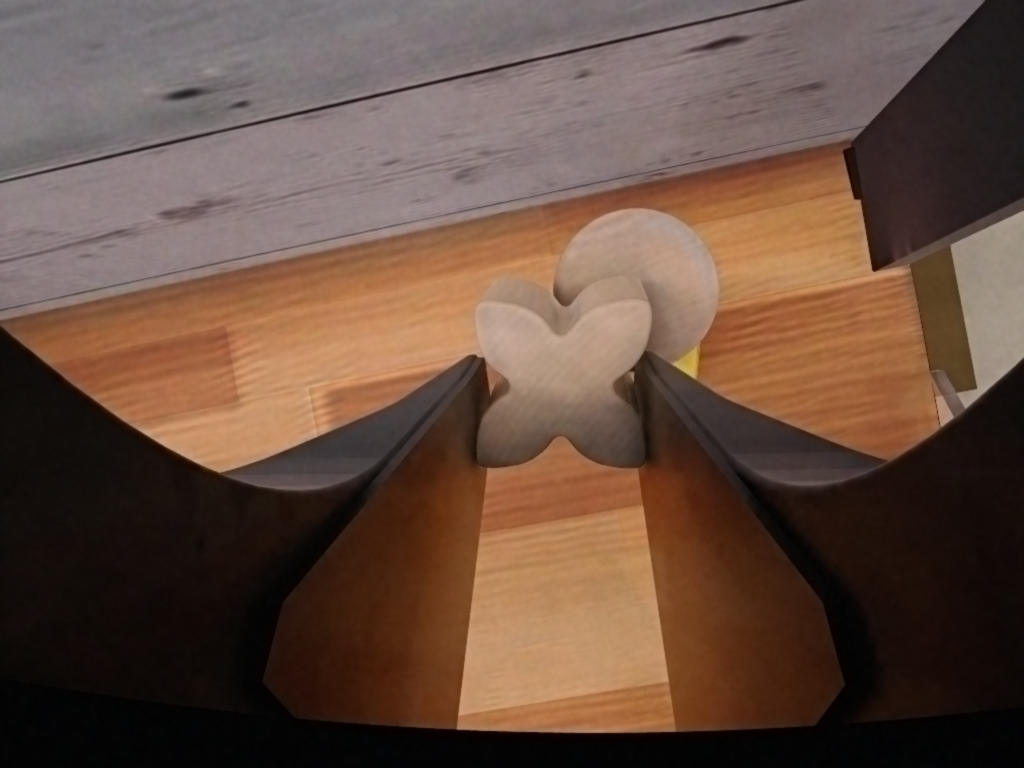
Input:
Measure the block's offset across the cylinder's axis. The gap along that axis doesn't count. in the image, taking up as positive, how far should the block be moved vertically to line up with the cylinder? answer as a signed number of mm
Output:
+10 mm
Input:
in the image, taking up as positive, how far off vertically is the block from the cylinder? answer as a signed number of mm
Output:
-10 mm
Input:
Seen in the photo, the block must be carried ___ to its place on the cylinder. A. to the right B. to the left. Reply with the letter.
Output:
A
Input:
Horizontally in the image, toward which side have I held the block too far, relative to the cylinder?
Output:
The left.
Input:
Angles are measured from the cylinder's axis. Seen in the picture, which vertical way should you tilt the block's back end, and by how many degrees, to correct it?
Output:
Up, 16°
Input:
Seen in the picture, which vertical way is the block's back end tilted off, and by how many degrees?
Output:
Down, 16°
